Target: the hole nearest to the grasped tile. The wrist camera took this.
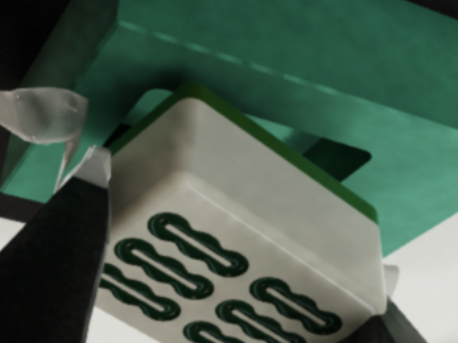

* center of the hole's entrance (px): (225, 163)
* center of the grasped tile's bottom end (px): (225, 194)
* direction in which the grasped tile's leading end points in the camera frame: [0.04, -0.60, 0.80]
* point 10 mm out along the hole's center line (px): (223, 212)
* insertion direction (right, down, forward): [0.03, -0.80, 0.60]
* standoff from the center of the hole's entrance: 10.3 mm
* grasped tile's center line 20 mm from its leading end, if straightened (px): (221, 307)
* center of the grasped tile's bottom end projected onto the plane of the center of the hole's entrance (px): (227, 143)
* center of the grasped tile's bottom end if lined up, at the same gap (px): (223, 213)

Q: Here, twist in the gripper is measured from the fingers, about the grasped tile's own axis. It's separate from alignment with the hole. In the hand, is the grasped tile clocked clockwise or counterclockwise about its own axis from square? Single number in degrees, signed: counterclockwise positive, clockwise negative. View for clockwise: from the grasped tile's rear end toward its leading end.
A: -13

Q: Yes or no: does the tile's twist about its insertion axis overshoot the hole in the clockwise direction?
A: Yes

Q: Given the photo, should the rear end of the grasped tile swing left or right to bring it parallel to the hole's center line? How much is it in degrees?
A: right, 1°

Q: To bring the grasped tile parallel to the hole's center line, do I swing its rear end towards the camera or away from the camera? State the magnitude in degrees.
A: away, 16°

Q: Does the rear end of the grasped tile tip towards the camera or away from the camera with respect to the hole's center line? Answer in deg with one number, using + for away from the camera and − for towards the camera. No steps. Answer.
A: -16

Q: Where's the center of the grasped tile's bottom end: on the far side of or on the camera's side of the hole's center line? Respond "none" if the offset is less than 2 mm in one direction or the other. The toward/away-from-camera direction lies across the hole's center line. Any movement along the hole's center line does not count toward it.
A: camera's side

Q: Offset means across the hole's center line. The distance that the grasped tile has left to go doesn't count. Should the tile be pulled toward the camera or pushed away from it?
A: pushed
